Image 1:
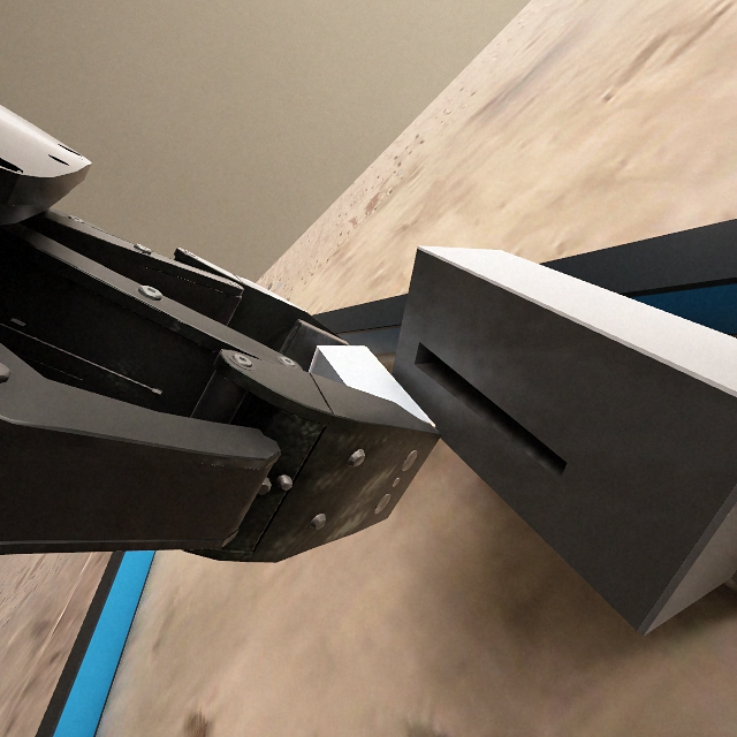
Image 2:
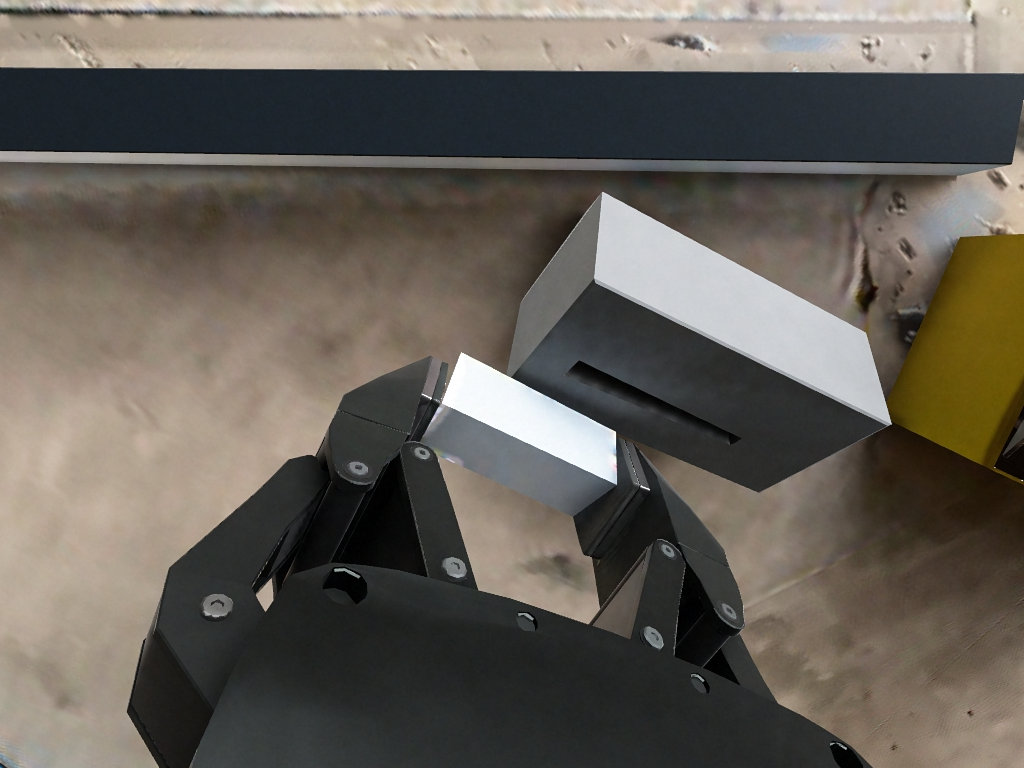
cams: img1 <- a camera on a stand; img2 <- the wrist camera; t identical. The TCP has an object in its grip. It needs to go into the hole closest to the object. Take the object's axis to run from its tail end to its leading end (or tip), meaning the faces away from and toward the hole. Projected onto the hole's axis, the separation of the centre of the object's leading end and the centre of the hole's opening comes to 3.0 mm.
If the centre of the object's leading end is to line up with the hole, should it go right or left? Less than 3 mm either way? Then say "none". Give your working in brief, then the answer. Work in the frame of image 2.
Leading end at (540, 393), hole at (659, 405)
Gap along the axis ≈ 3.0 mm
Pushed straight in, it lands at (541, 385)
Its miss has a component of 118.6 px left
Scale that way ≈ 3.79 px/mm
Offset = 118.6 / 3.79 = 31.3 mm
Answer: right
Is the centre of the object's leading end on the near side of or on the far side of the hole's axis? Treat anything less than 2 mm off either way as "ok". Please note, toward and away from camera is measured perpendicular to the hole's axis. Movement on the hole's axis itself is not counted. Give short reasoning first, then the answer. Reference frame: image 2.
Image 2: leading end at (540, 393), hole at (659, 405)
Image 1: leading end at (396, 381), hole at (477, 398)
Let g be the gap along the axis, d the offset away from image 2's camera, and s the offset to the right in image 2
s ≈ -31.3 mm
In image 2 it looks -2.7 mm out along the axis: 0.8 g + 0.6 d + 0.07 s = -2.7
In image 1 it looks -9.0 mm across the axis (down is positive): 0.99 d + 0.13 s = -9.0
Solving: g = 3.1 mm, d = -5.0 mm
Answer: near side
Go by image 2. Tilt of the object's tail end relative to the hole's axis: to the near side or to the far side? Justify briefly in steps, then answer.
If it were straight, the object would be seen about 53° from end-on
It's seen about 43° from end-on
Its tail end leans 53 - 43 = 10° to the near side, so its leading end points to the far side
Answer: near side
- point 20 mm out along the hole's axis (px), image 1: (409, 409)
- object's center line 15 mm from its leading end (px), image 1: (351, 378)
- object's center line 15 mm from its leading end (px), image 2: (533, 435)
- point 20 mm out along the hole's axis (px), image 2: (659, 469)
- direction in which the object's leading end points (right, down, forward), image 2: [0.15, -0.66, 0.73]
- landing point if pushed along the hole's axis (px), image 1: (404, 380)
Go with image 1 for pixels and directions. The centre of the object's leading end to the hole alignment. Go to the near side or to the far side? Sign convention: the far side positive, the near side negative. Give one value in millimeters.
-30.8
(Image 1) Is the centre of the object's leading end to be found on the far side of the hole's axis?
yes
